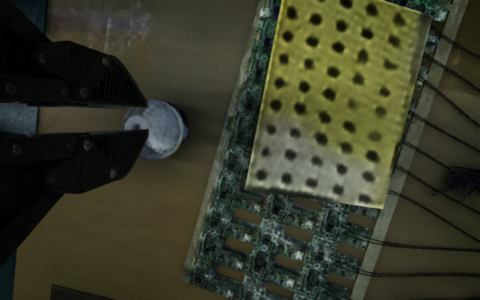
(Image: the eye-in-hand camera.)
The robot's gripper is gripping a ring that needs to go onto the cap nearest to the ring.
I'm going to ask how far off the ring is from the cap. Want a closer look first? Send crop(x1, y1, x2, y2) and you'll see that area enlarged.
crop(80, 40, 210, 170)
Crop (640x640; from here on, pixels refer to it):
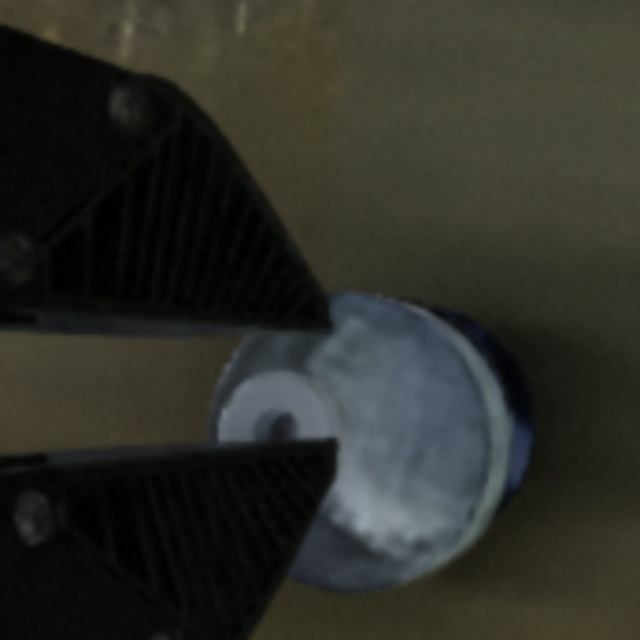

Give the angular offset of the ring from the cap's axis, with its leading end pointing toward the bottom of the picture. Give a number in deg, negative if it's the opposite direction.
5

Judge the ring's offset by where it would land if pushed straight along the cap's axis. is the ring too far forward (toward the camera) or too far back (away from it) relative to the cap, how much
too far forward, 8 mm

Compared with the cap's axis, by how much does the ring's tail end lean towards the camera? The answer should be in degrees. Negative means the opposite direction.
6

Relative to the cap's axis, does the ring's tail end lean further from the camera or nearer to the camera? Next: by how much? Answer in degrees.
6 degrees nearer
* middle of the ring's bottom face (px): [290, 435]
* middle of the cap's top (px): [344, 443]
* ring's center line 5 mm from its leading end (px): [276, 431]
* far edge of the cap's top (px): [202, 441]
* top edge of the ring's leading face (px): [292, 374]
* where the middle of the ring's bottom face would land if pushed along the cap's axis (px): [391, 437]
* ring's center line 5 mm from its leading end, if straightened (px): [271, 434]
